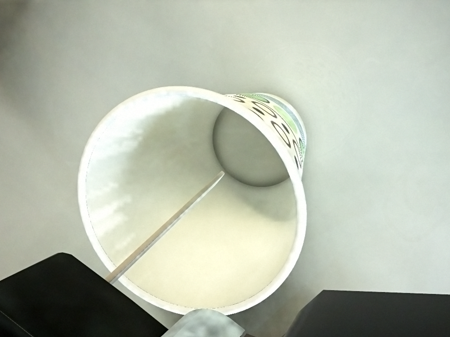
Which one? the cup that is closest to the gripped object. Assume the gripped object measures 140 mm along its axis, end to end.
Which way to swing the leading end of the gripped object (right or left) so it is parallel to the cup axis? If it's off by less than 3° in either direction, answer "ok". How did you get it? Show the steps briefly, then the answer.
Leading end at (220, 176)
50 mm back along its center line: (159, 233)
If it were straight, that would be at (159, 232)
The difference has a component of 0.1 px left
At about 3.69 px/mm, that's 0.1 / 3.69 = 0.0 mm
Its tail end leans asin(0.0 / 50) = 0° that way
Answer: ok

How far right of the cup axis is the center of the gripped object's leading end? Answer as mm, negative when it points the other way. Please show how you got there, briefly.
Leading end at (220, 176), cup at (184, 209)
Gap along the axis ≈ 6.1 mm
Pushed straight in, it lands at (225, 171)
Its miss has a component of 42.3 px right
Scale that way ≈ 2.72 px/mm
Offset = 42.3 / 2.72 = 15.6 mm
Answer: +15.6

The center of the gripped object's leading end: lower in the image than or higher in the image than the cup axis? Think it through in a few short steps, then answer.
Leading end at (220, 176), cup at (184, 209)
Gap along the axis ≈ 6.1 mm
Pushed straight in, it lands at (225, 171)
Its miss has a component of 42.2 px up in the image
Scale that way ≈ 2.72 px/mm
Offset = 42.2 / 2.72 = 15.5 mm
Answer: Higher
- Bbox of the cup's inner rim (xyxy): [82, 95, 297, 311]
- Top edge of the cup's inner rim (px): (181, 94)
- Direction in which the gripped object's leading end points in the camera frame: [0.29, -0.30, 0.91]
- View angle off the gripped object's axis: 25°
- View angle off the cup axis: 29°
